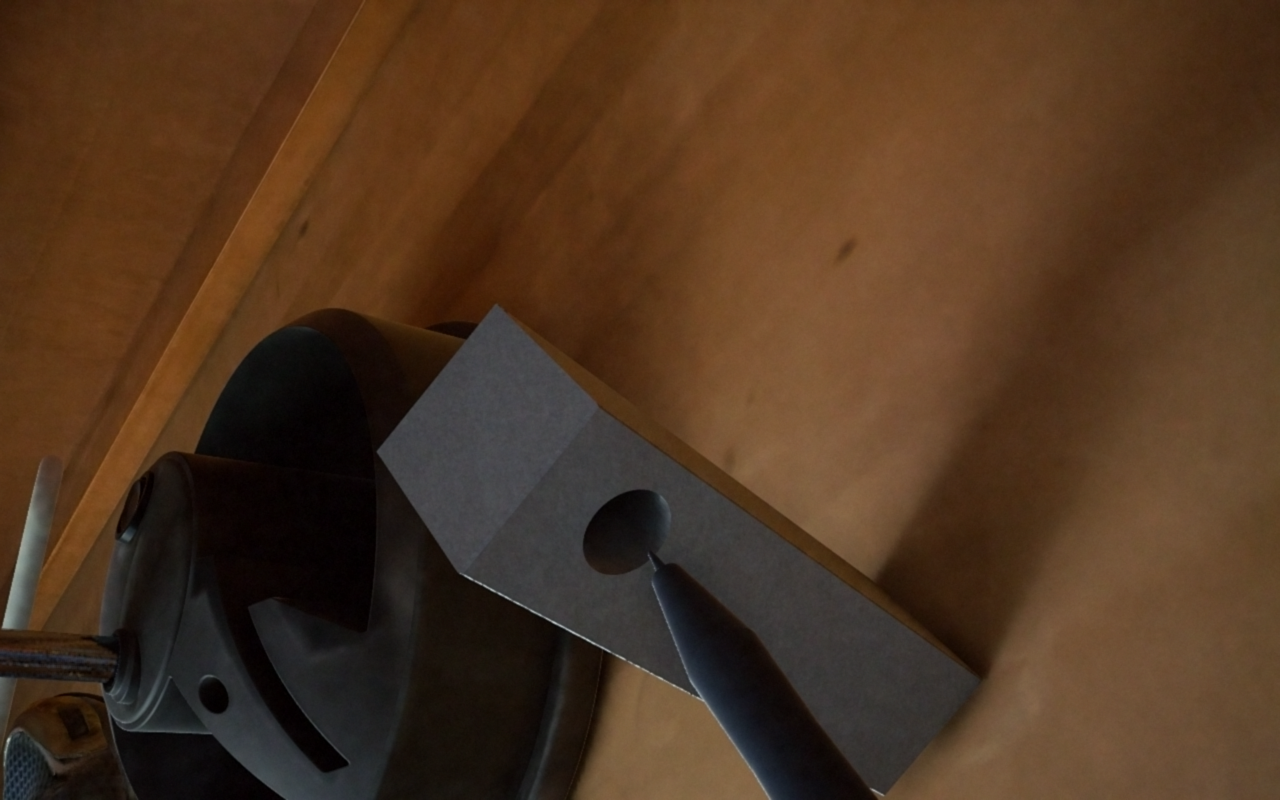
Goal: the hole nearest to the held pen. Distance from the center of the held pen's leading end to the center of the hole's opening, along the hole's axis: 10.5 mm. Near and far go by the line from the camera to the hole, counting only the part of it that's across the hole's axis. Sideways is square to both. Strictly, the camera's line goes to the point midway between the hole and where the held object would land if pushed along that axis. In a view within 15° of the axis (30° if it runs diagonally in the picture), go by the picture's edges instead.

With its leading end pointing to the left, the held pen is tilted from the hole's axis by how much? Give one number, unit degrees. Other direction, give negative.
-5

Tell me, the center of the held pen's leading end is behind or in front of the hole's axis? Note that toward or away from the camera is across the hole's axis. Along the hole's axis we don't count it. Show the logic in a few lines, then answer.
Leading end at (649, 551), hole at (627, 532)
Gap along the axis ≈ 10.5 mm
Pushed straight in, it lands at (610, 507)
Its miss has a component of 30.0 px toward the viewer
Scale that way ≈ 5.63 px/mm
Offset = 30.0 / 5.63 = 5.3 mm
So: In front

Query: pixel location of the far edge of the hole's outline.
(650, 558)

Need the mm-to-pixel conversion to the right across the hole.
7.7

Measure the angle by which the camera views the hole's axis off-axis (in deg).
44

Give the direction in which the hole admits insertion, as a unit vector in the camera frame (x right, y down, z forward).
[-0.47, -0.44, 0.76]

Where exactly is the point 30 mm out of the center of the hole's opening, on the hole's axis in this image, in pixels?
(751, 671)
